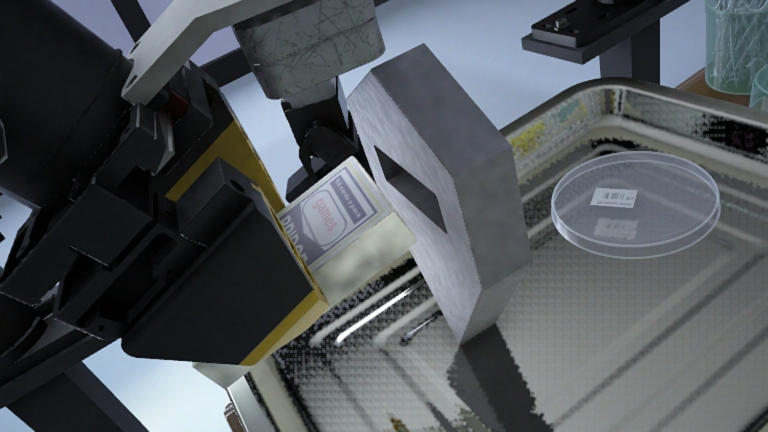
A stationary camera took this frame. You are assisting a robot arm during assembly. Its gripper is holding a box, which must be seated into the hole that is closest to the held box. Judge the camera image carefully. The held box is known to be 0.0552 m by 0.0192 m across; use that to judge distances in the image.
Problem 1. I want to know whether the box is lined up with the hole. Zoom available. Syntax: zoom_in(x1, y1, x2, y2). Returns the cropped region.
zoom_in(230, 90, 450, 310)
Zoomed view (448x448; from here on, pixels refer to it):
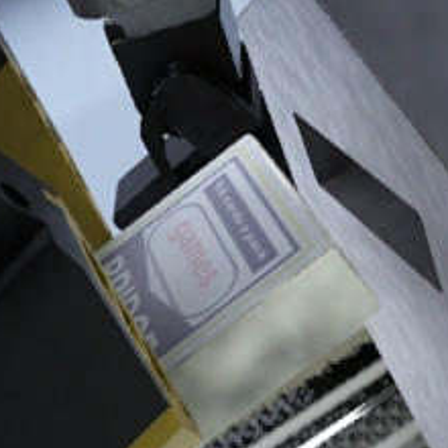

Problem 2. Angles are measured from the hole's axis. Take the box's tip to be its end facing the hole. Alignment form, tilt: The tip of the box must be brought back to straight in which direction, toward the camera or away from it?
The tip must be brought back 14° away from the camera.

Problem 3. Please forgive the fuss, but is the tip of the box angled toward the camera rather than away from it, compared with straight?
Yes

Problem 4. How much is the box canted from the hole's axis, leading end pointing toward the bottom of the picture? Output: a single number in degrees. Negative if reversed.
-9

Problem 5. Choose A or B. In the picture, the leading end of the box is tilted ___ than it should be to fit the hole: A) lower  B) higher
B

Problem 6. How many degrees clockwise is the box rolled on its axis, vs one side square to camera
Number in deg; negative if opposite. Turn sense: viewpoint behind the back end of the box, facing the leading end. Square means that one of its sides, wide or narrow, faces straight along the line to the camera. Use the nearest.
33

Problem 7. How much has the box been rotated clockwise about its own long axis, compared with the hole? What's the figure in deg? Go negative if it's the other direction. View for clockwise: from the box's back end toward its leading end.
-2

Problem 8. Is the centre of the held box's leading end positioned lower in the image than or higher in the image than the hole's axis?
Higher

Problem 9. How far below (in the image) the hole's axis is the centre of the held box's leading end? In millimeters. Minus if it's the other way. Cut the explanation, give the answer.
-2.1
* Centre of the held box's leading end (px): (312, 212)
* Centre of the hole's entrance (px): (362, 196)
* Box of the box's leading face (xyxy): [249, 129, 386, 308]
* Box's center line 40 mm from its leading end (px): (160, 330)
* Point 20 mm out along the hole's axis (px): (280, 241)
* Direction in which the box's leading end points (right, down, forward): [0.79, -0.61, -0.03]
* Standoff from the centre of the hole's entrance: 11.4 mm
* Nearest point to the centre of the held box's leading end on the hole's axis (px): (316, 221)
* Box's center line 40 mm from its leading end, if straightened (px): (141, 305)
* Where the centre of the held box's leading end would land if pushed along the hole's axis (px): (359, 186)
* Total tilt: 16°
